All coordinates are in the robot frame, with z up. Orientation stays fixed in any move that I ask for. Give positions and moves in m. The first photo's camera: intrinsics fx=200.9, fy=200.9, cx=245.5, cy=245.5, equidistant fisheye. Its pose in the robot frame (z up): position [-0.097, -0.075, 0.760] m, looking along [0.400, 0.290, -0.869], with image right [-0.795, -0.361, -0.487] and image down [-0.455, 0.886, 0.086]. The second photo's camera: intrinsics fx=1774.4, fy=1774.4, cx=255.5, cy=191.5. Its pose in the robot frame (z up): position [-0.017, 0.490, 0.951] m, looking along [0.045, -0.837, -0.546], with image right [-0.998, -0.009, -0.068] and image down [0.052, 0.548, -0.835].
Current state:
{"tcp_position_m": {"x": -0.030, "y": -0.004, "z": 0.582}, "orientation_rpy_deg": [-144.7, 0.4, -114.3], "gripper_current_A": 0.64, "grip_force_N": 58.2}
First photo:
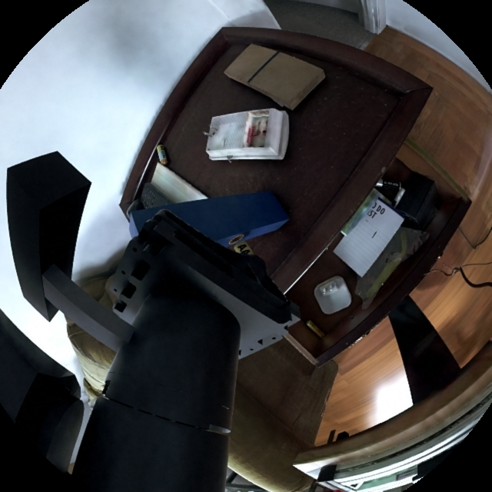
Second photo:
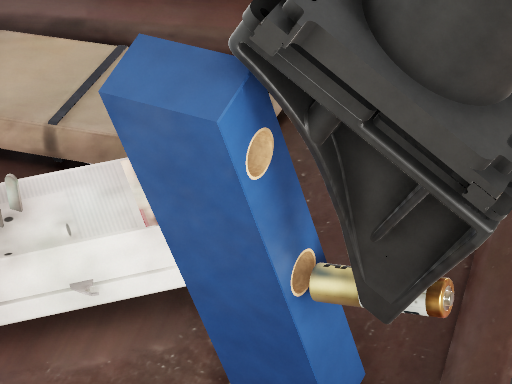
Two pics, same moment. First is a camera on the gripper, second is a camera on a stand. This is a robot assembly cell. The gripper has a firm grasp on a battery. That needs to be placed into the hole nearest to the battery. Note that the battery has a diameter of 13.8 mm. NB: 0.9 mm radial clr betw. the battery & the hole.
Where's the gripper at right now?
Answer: {"x": -0.030, "y": -0.004, "z": 0.582}
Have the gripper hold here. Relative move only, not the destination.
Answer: {"x": 0.000, "y": 0.000, "z": 0.000}
